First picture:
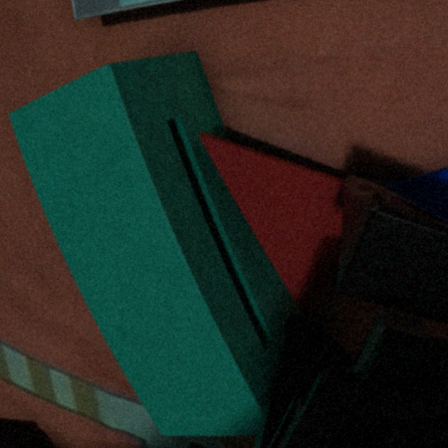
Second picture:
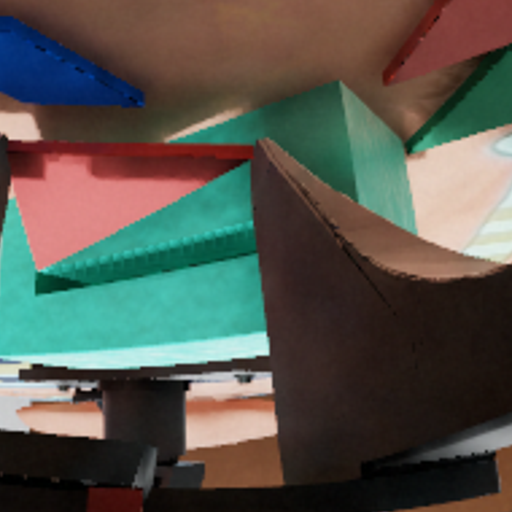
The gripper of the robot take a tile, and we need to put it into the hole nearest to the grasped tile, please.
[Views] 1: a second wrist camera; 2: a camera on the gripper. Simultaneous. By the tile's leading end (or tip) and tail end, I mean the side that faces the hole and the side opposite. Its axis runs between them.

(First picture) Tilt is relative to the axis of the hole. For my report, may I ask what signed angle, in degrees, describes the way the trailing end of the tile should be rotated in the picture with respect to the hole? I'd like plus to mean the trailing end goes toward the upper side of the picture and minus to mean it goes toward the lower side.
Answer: -8.6°
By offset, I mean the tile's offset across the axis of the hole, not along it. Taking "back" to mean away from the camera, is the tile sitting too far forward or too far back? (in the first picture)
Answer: too far back
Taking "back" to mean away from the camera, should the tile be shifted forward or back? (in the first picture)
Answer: forward
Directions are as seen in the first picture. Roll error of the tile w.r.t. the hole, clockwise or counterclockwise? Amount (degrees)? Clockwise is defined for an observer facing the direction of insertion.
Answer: 8.9° counterclockwise
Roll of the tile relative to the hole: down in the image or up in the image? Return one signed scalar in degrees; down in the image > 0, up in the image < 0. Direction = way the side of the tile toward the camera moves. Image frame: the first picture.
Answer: 8.9
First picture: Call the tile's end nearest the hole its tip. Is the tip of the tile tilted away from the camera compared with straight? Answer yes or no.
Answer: no
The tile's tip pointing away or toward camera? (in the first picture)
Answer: toward
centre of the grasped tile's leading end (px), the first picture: (257, 236)
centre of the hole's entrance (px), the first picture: (221, 239)
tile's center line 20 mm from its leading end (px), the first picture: (307, 215)
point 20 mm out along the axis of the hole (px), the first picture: (272, 227)
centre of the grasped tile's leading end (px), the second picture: (131, 218)
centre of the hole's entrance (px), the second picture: (136, 263)
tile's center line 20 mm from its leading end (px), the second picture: (76, 187)
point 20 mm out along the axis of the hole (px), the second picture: (86, 249)
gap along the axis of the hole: 8 mm
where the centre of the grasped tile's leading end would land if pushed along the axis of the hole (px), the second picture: (150, 224)
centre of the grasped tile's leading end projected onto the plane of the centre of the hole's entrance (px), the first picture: (238, 241)
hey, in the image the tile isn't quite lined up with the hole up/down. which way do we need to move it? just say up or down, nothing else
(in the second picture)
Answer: down
